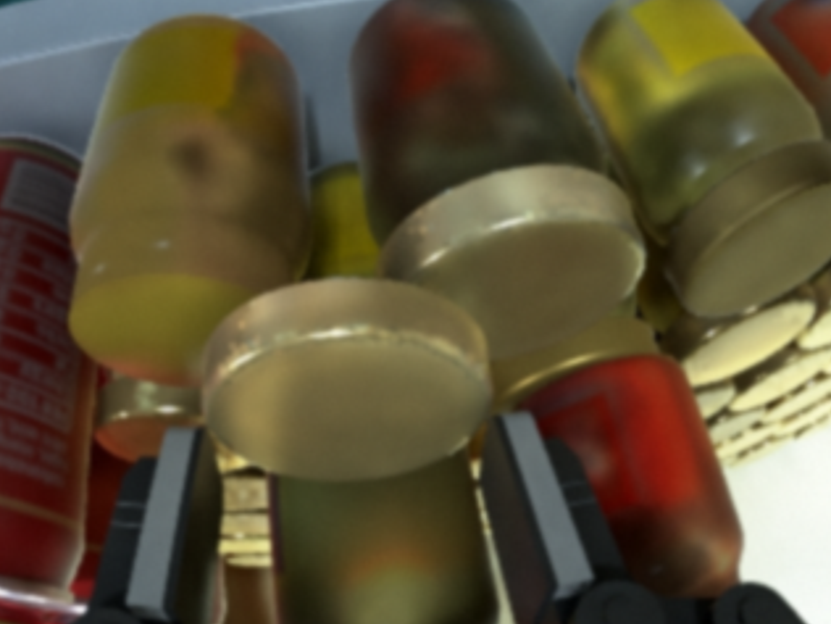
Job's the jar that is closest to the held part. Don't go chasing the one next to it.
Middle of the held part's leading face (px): (345, 373)
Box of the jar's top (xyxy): [68, 273, 300, 388]
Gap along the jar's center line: 7.8 mm
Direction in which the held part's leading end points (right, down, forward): [-0.08, -0.57, 0.81]
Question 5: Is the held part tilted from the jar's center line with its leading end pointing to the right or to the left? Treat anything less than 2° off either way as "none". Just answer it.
Right
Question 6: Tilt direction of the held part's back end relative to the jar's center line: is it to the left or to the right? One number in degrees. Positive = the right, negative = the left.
-4.2
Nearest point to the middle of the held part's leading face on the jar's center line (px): (181, 378)
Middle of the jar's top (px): (183, 340)
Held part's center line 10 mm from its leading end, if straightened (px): (352, 424)
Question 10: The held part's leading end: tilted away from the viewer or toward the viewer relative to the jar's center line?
Away
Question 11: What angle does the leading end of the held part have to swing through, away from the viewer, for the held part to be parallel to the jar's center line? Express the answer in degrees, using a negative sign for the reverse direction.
-9.6
